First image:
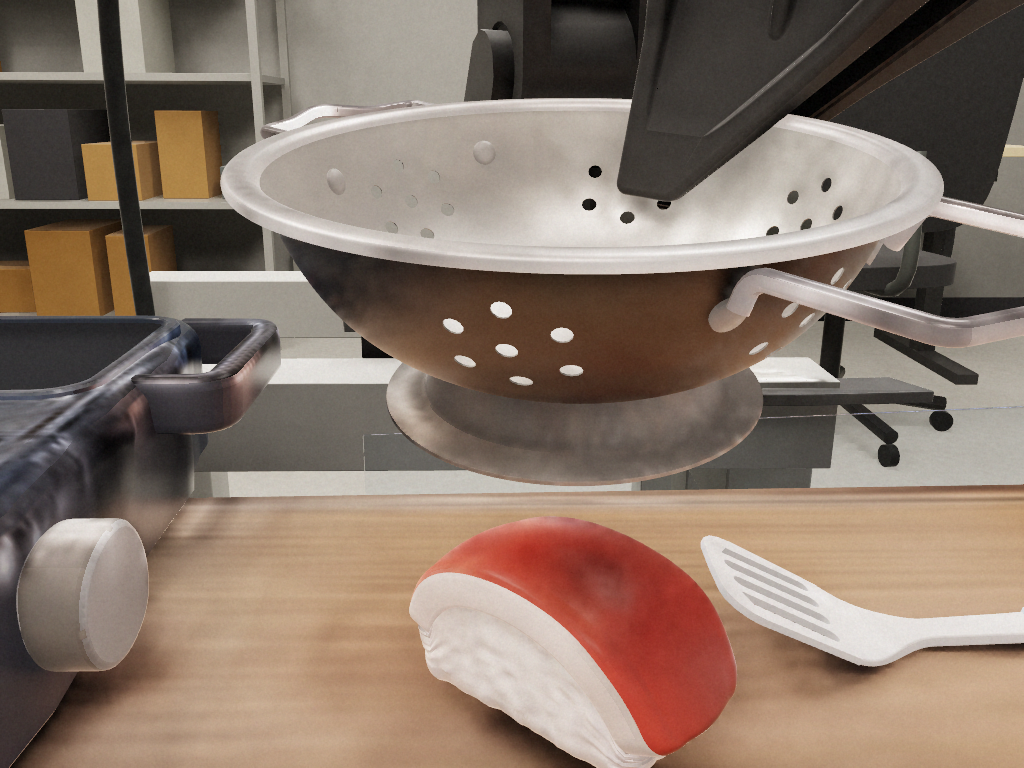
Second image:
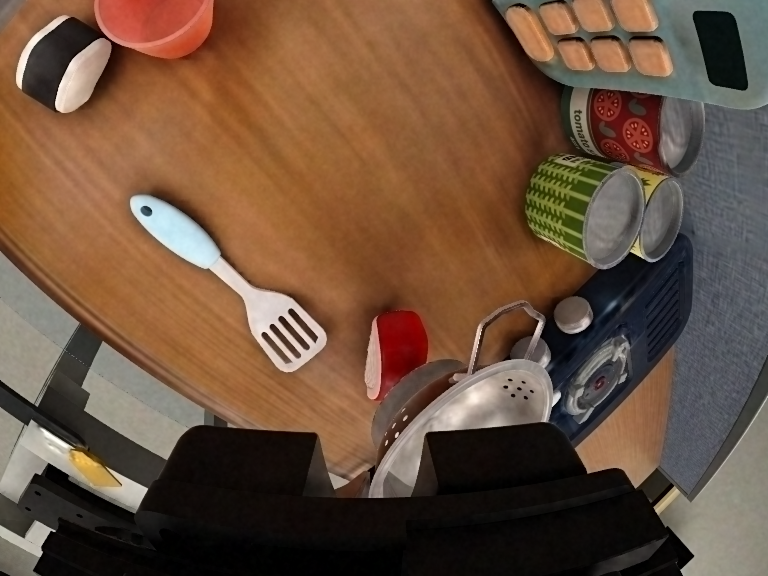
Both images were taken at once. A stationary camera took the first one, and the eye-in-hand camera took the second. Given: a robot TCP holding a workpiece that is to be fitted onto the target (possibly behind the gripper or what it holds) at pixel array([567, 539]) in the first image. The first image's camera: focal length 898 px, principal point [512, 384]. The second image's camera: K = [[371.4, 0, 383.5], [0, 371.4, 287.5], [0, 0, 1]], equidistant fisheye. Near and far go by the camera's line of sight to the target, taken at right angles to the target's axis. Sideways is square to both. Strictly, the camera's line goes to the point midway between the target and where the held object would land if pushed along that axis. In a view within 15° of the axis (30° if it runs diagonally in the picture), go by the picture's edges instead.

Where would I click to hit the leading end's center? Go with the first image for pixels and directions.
[572, 388]

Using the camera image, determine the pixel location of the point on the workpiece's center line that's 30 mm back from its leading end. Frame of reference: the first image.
[575, 207]

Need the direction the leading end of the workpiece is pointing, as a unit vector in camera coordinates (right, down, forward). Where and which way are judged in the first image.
[0.01, 0.90, 0.44]

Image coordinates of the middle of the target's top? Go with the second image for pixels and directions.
[401, 379]

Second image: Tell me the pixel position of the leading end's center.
[425, 411]

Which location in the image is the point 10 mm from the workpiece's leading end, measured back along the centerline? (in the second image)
[437, 423]

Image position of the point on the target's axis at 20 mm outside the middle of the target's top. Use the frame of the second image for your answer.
[415, 403]

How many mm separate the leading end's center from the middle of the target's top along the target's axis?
28.4 mm

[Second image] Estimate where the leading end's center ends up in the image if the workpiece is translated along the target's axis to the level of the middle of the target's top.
[404, 376]

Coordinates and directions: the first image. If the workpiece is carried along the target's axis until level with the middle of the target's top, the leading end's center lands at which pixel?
[568, 545]

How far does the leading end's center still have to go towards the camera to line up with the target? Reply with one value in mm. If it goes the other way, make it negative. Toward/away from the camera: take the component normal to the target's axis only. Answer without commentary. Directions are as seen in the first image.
-2.4

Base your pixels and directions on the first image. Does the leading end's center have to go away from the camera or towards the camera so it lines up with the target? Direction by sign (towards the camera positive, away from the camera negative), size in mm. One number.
-2.4

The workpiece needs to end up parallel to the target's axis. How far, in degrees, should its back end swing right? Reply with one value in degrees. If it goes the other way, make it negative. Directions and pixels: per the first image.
0.3

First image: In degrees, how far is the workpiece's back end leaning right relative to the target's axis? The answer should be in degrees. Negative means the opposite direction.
-0.3

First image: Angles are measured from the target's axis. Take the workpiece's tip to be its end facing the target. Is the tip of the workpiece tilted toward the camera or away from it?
away

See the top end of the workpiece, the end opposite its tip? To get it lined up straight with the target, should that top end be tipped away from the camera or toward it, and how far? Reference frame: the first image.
Away from the camera, 9.4 degrees.
